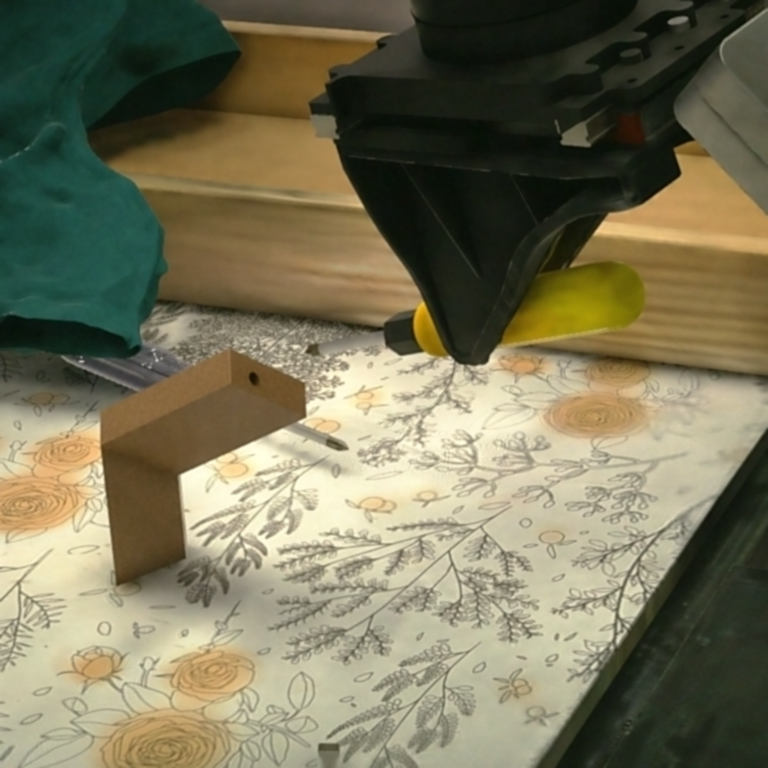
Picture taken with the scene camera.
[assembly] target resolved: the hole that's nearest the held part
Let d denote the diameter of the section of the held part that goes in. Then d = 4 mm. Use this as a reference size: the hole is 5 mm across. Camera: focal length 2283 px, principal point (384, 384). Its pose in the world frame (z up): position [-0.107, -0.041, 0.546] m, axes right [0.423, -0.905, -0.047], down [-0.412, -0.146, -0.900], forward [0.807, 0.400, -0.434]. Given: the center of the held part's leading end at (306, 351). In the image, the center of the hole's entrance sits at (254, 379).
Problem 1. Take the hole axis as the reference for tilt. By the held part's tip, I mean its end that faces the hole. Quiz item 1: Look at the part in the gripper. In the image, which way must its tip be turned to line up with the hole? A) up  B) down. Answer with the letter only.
B
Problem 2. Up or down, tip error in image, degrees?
Up 9°
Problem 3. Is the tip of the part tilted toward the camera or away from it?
away
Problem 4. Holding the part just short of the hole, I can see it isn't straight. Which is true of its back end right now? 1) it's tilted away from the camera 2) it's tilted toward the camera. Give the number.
2
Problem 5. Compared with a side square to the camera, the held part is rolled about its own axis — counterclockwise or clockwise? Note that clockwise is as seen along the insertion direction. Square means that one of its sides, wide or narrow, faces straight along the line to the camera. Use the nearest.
Clockwise
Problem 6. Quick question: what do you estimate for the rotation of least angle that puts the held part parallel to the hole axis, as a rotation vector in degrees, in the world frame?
[-6, 9, 16]
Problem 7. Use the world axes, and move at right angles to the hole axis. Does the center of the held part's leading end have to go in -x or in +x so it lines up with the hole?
-x
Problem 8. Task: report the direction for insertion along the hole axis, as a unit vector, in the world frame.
[0.00, 0.86, -0.52]
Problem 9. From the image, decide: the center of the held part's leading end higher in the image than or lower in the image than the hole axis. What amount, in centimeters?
Higher, 0.08 cm
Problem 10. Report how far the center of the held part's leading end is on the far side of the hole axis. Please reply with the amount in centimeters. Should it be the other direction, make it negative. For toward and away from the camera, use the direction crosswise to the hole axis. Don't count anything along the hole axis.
+0.25
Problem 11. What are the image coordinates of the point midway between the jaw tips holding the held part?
(514, 347)
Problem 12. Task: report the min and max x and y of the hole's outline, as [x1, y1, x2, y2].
[248, 371, 259, 386]
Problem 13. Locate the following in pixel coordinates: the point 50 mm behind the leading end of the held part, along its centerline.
(406, 333)
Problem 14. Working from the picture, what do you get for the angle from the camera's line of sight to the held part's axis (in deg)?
38 degrees
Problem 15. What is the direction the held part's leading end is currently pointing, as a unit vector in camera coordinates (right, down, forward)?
[-0.63, 0.10, 0.77]
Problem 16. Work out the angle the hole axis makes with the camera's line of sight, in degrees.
53 degrees
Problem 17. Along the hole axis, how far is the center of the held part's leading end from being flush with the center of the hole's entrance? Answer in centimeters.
2.16 cm
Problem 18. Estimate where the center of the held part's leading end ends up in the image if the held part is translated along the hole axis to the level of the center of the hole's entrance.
(257, 374)
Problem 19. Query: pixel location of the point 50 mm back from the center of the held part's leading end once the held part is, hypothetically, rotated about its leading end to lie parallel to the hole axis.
(425, 294)
